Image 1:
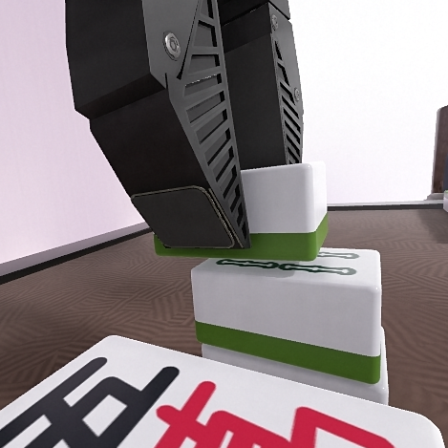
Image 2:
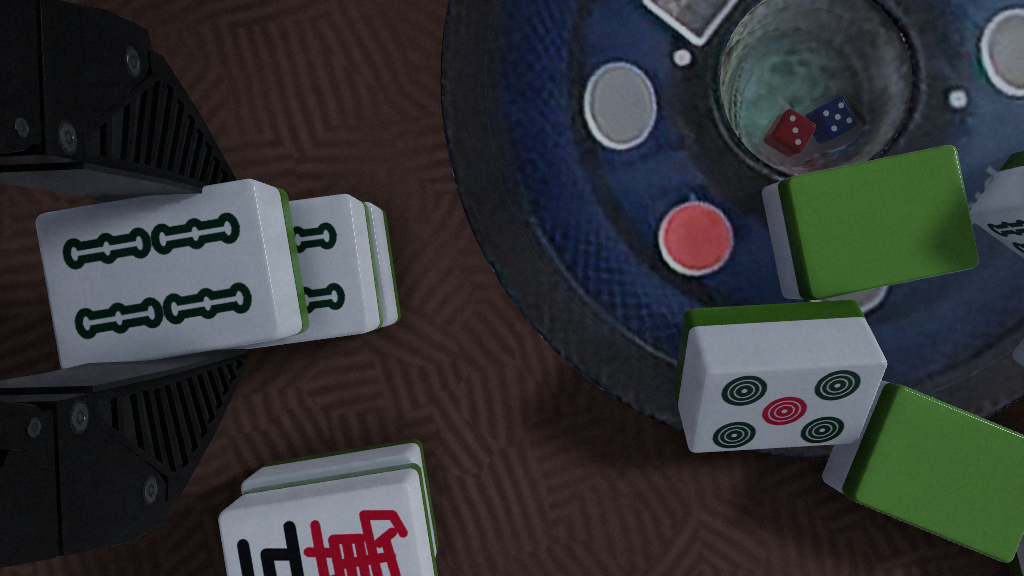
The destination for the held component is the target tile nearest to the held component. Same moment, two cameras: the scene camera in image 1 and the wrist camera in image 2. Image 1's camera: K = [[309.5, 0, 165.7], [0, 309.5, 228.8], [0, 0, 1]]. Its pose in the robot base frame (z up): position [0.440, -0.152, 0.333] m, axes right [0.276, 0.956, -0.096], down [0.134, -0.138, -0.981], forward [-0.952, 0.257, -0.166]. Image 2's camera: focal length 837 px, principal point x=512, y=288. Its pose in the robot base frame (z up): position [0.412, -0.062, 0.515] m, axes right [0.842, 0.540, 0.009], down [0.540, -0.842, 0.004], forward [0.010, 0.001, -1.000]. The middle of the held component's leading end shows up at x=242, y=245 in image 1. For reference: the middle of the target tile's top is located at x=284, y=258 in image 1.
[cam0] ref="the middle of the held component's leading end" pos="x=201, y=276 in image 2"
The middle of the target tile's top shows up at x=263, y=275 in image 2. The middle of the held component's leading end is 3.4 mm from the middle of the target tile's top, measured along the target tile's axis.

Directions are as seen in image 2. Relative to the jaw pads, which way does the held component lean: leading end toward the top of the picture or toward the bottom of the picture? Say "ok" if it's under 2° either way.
ok
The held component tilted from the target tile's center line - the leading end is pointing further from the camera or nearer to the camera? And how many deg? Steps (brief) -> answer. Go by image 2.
If it were straight, the held component would be seen about 20° from end-on
It's seen about 21° from end-on
Its rear end leans 21 - 20 = 1° further from the camera, so its leading end points nearer to the camera
Final answer: nearer, 1°
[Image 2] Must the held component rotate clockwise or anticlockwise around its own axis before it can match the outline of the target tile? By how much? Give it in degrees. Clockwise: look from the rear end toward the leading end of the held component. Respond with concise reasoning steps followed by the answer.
Across its leading end, its midline runs from x=188, y=204 to x=213, y=347
Matched to the target tile, that would run from x=191, y=204 to x=211, y=348
So it's rolled about 2° anticlockwise
Final answer: clockwise, 2°
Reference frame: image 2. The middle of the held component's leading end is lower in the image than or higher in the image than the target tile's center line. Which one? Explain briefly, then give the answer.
Leading end at x=201, y=276, target tile at x=263, y=275
Gap along the axis ≈ 3.4 mm
Pushed straight on, it lands at x=206, y=276
Its miss has a component of 2.5 px toward the bottom of the picture
Scale that way ≈ 3.99 px/mm
Offset = 2.5 / 3.99 = 0.6 mm
Final answer: lower
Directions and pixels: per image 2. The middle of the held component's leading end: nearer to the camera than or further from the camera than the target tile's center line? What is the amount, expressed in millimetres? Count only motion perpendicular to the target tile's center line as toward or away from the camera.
further, 14.3 mm
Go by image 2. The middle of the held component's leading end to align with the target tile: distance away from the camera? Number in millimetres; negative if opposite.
-14.3
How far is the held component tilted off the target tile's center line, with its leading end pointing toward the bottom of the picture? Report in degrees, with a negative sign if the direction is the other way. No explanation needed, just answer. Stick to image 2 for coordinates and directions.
-1
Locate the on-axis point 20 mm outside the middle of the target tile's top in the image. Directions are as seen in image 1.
x=282, y=195
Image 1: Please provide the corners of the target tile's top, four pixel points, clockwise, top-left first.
x=187, y=269, x=231, y=242, x=380, y=248, x=382, y=288
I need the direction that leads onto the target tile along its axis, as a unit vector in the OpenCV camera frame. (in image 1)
[0.10, 0.98, 0.17]
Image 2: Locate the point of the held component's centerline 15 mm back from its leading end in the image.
x=175, y=276
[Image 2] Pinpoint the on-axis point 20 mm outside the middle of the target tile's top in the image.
x=237, y=274
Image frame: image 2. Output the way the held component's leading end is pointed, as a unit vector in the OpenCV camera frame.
[0.01, -0.02, 1.00]
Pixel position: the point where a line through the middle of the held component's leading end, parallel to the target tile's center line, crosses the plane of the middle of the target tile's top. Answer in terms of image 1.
x=242, y=254
